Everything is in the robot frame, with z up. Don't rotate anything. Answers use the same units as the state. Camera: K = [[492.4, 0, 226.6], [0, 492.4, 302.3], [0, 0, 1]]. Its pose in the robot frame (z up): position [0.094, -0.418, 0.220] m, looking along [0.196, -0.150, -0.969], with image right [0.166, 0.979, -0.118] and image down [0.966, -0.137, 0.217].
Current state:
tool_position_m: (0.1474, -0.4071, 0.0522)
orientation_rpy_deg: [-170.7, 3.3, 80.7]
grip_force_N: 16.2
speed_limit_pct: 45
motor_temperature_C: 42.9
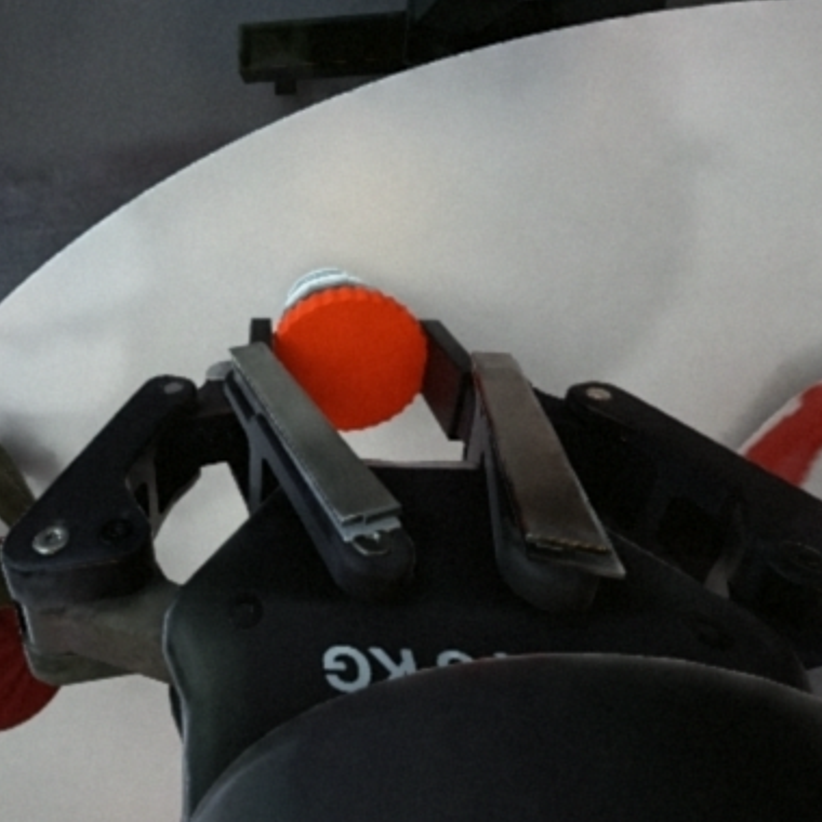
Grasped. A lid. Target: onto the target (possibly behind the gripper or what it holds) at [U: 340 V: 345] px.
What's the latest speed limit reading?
45%
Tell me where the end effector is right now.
(0.1474, -0.4071, 0.0522)
